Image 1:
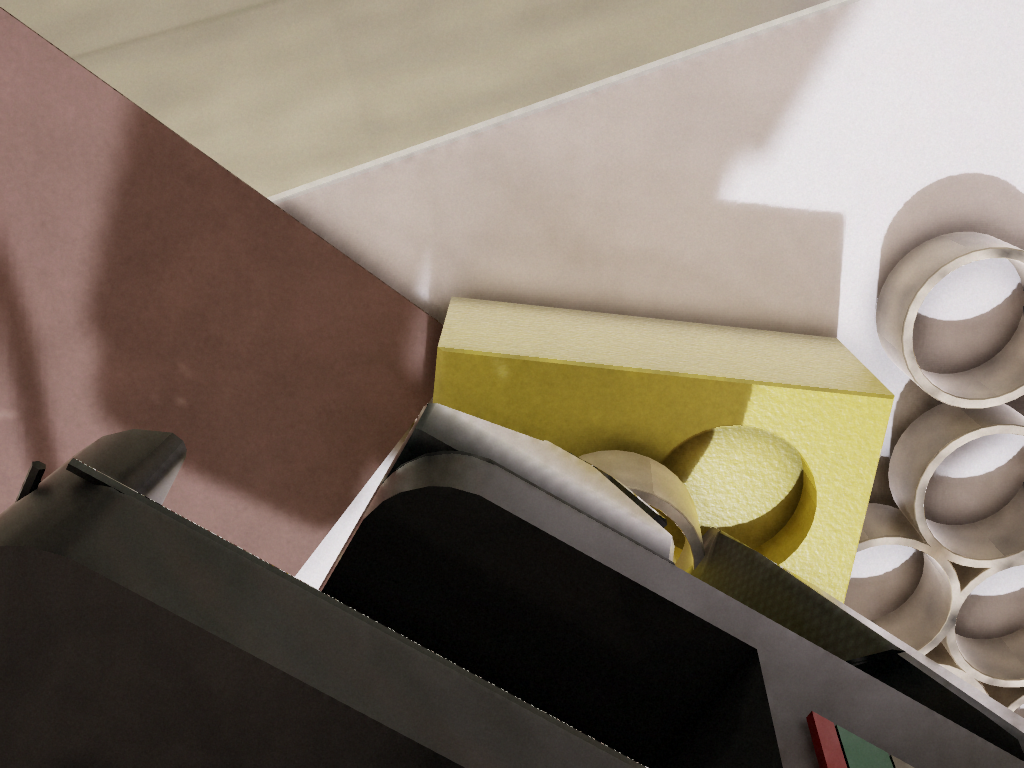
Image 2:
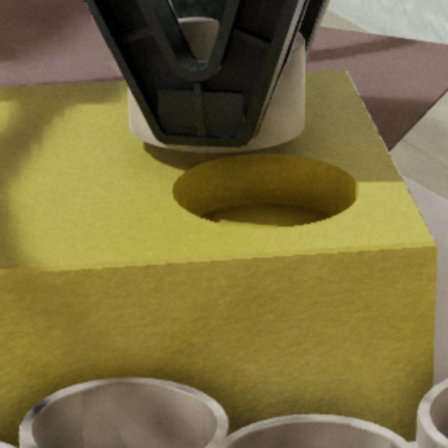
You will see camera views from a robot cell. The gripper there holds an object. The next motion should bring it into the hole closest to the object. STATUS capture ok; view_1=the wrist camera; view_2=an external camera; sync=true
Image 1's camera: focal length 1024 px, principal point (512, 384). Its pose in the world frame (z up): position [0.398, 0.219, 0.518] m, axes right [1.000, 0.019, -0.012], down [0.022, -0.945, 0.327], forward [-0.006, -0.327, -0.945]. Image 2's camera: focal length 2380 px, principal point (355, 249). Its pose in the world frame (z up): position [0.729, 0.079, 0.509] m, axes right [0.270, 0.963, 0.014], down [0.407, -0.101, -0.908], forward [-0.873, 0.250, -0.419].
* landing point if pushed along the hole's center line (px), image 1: (611, 520)
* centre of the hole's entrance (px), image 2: (265, 189)
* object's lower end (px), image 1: (612, 528)
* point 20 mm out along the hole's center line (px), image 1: (758, 570)
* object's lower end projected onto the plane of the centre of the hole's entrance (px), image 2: (217, 144)
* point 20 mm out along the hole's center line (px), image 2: (265, 55)
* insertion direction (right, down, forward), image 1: [0.01, -0.33, 0.95]
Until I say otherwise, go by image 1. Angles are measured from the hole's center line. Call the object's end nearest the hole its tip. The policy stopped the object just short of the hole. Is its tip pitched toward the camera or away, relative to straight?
Its tip is pitched away from the camera.
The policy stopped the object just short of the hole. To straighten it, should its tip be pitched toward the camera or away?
Its tip should be pitched toward the camera.
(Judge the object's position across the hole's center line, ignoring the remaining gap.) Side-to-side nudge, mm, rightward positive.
18.0 mm
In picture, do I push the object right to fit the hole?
Yes
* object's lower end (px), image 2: (217, 125)
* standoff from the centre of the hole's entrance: 2.9 mm
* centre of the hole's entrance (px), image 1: (730, 505)
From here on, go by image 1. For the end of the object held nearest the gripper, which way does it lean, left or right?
left
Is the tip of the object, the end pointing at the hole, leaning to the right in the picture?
Yes
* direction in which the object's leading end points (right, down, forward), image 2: [-0.01, 0.94, 0.35]
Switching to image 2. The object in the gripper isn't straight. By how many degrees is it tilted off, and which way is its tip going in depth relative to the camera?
4°, tip toward the camera
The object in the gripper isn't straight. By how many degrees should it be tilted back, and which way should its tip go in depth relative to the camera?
4°, tip away from the camera
